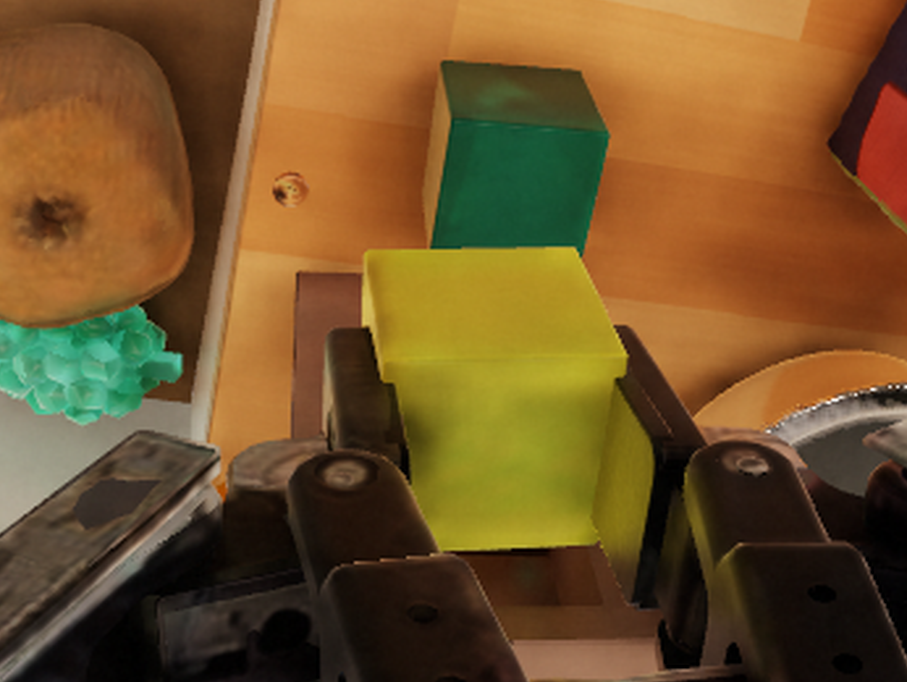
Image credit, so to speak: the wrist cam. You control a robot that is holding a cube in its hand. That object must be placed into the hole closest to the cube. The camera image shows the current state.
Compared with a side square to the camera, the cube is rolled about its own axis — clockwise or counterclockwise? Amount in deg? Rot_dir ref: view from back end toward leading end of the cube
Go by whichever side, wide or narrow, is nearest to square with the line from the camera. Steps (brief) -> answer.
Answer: Across its leading end, its midline runs from (365,487) to (576,480)
Square to the camera, that would run from (365,474) to (578,493)
So it's rolled about 11° counterclockwise
So: counterclockwise, 11°
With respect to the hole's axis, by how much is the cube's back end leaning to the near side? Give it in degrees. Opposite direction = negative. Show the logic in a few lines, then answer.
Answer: If it were straight, the cube would be seen about 57° from end-on
It's seen about 53° from end-on
Its back end leans 57 - 53 = 4° to the near side, so its leading end points to the far side
So: 4
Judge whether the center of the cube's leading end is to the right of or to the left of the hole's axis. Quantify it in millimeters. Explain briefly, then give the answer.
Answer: Leading end at (472,484), hole at (464,531)
Gap along the axis ≈ 8.1 mm
Pushed straight in, it lands at (466,532)
Its miss has a component of 1.9 px right
Scale that way ≈ 7.05 px/mm
Offset = 1.9 / 7.05 = 0.3 mm
So: right, 0.3 mm
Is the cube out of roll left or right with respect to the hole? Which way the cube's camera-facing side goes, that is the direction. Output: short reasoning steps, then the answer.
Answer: Across its leading end, its midline runs from (365,487) to (576,480)
Matched to the hole, that would run from (365,485) to (577,483)
So it's rolled about 2° right
So: right
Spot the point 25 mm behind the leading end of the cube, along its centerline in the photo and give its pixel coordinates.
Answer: (486,329)
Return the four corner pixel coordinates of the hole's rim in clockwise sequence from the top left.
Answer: (341,464), (563,468), (604,605), (345,604)
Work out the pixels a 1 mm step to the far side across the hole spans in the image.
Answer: 4.1
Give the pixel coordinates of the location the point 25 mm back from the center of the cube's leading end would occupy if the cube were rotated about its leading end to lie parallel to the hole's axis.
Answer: (490,323)
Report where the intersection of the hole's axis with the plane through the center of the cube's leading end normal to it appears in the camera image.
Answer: (470,484)
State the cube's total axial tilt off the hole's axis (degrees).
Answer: 4°
